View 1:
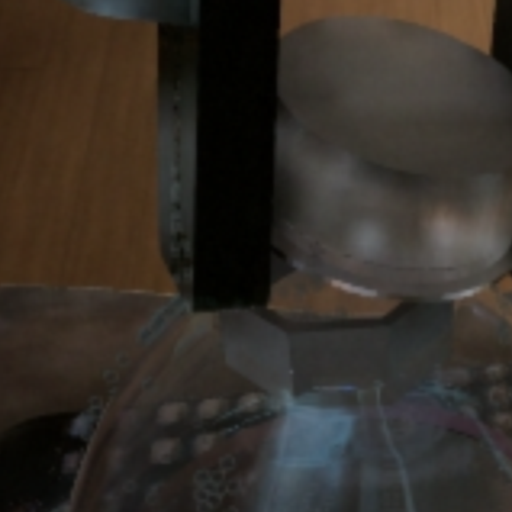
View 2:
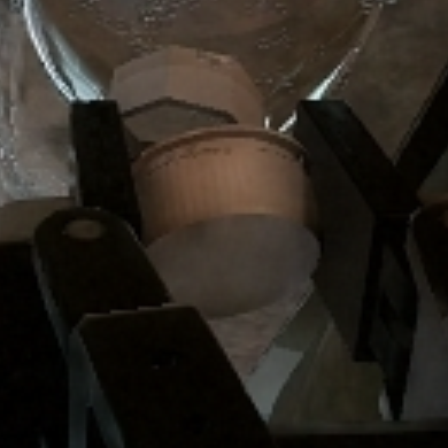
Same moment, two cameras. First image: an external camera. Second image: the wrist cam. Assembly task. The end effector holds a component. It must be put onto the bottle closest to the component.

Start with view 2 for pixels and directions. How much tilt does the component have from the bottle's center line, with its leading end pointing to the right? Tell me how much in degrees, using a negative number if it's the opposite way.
-14

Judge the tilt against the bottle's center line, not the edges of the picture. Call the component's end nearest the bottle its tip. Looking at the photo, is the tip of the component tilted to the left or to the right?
To the left.

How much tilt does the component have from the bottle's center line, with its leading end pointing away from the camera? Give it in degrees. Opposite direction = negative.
-4

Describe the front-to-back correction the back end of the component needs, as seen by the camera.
Leaning toward the camera

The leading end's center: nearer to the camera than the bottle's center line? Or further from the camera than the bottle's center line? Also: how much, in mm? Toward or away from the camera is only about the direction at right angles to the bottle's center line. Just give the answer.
further, 0.3 mm

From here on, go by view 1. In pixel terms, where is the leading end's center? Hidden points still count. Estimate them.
(385, 202)

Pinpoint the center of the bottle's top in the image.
(336, 252)

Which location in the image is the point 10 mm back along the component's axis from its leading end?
(409, 127)

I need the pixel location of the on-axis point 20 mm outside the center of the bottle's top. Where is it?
(326, 96)

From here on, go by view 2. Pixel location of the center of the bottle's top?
(175, 156)

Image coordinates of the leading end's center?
(208, 190)

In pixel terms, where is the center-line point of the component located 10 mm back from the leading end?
(222, 247)

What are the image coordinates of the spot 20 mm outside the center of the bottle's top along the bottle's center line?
(165, 263)

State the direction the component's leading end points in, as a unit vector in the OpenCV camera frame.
[-0.09, -0.78, 0.62]

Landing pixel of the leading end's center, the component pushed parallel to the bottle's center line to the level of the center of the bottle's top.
(210, 161)

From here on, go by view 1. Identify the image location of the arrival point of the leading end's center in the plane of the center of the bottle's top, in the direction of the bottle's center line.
(386, 244)

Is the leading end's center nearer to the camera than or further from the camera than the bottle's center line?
further

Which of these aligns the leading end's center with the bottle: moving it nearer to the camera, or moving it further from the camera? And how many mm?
nearer, 0.9 mm
